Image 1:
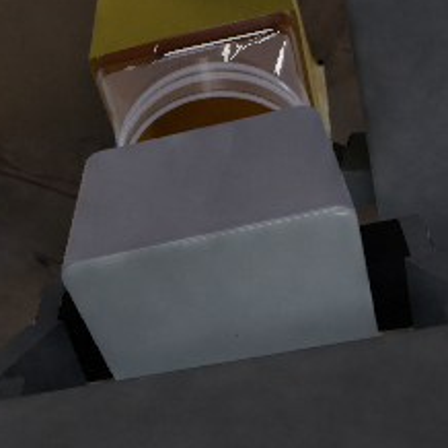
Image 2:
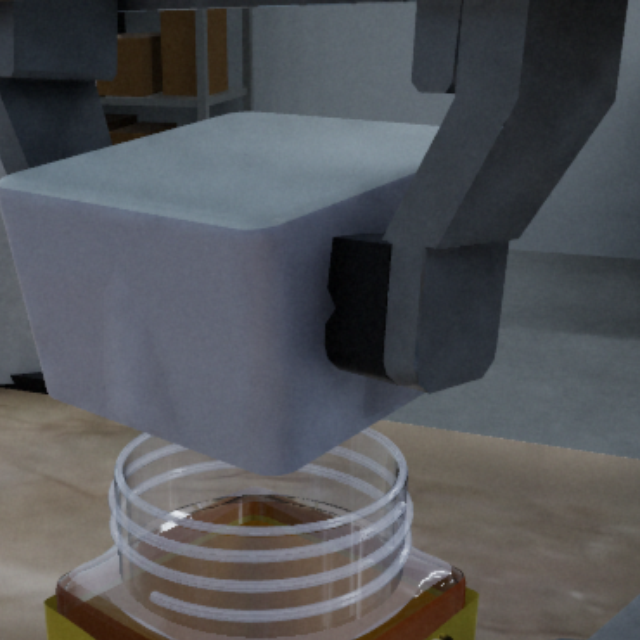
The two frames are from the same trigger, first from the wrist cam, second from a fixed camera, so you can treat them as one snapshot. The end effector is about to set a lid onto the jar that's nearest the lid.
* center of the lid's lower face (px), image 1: (225, 215)
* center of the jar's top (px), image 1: (219, 179)
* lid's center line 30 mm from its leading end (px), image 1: (234, 316)
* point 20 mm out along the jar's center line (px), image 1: (224, 230)
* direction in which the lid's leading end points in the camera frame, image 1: [-0.07, -0.64, 0.76]
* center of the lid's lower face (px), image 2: (264, 373)
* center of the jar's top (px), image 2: (260, 460)
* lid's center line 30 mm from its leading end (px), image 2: (248, 186)
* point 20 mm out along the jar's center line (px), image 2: (259, 344)
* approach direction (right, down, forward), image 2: [0.02, 0.92, 0.38]
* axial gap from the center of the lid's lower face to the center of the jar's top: 15.2 mm
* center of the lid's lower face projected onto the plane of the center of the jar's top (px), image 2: (264, 460)
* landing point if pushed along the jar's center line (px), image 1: (221, 177)
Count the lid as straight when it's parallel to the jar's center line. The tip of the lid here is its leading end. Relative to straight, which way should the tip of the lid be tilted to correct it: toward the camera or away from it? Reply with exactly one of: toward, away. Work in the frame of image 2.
toward
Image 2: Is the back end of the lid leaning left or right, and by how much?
Left, 4.0°
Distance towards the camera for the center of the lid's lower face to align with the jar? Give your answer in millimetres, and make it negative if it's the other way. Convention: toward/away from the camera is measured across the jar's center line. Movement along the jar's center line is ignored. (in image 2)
-0.1
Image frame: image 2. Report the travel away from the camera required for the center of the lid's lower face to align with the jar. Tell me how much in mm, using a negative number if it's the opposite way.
0.1
